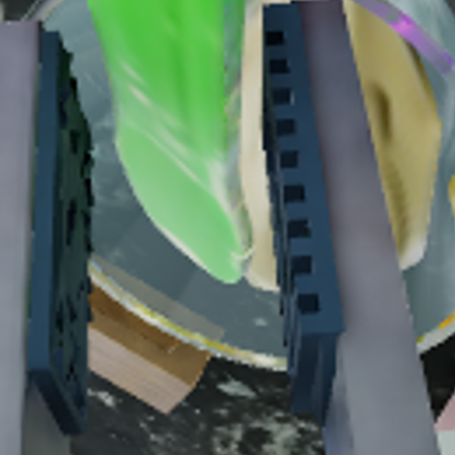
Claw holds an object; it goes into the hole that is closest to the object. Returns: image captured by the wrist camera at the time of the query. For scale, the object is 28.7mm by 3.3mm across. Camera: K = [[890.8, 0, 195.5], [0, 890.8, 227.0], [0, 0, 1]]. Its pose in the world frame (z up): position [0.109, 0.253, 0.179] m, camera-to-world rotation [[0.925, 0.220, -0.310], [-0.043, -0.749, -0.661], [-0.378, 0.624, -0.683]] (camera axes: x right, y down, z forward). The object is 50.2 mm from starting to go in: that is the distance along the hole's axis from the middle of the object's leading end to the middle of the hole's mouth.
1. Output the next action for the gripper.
Tilt the object's back end 10 degrees to the right and 2 degrees toward the top of the picture, pivoting on its leading end. Turn it 12 degrees anticlockwise, as seen from its back end. Shift the object 10.8 mm to the left. Then slide it straight in.
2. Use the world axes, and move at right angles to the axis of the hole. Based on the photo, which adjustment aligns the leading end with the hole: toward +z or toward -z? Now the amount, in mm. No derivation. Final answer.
5.8 mm +z
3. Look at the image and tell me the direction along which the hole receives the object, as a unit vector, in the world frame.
[-0.36, -0.84, -0.40]
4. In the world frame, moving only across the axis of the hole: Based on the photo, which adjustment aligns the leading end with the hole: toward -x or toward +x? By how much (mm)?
9.1 mm -x
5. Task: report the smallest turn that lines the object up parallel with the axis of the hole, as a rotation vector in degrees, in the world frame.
[-5, 5, -7]
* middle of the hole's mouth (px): (122, 307)
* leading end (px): (191, 249)
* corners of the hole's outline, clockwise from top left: (75, 261), (187, 327), (171, 353), (58, 287)
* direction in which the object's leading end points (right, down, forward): [0.03, 0.27, 0.96]
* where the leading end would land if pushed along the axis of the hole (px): (164, 303)
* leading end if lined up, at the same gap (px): (138, 253)
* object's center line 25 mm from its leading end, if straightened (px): (210, 210)
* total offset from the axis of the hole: 10.9 mm
